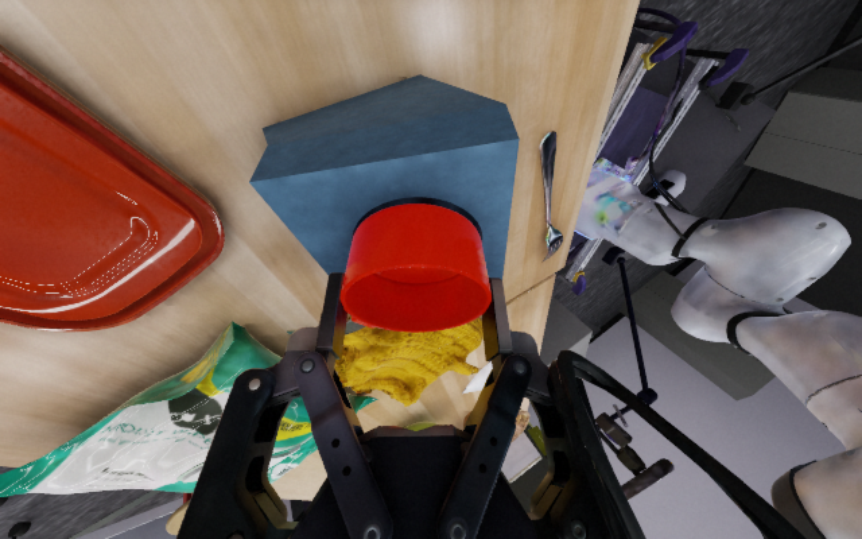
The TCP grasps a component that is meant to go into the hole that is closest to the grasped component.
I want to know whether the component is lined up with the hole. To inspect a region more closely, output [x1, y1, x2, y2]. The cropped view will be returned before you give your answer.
[310, 120, 590, 400]
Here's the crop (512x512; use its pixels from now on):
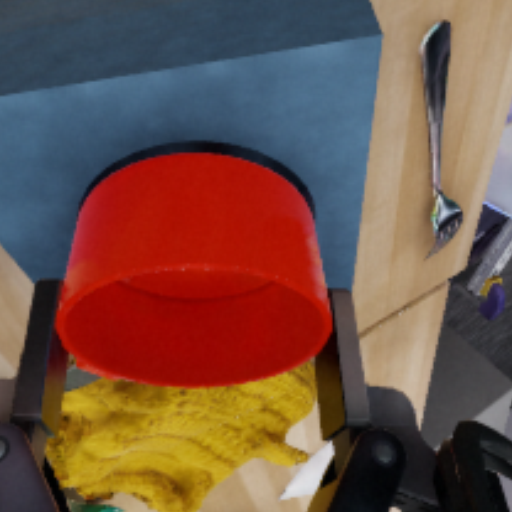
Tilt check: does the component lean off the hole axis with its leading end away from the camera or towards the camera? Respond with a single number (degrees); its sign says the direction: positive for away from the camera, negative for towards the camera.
-1
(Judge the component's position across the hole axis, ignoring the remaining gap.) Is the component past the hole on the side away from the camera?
No
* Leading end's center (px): [197, 235]
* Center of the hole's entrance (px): [198, 232]
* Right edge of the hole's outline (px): [314, 230]
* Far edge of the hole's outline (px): [199, 294]
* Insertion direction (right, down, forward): [-0.04, -0.83, 0.56]
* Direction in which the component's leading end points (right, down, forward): [-0.02, -0.84, 0.55]
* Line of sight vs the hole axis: 51°
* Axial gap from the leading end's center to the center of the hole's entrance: 4 mm
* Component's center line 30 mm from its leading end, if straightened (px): [198, 320]
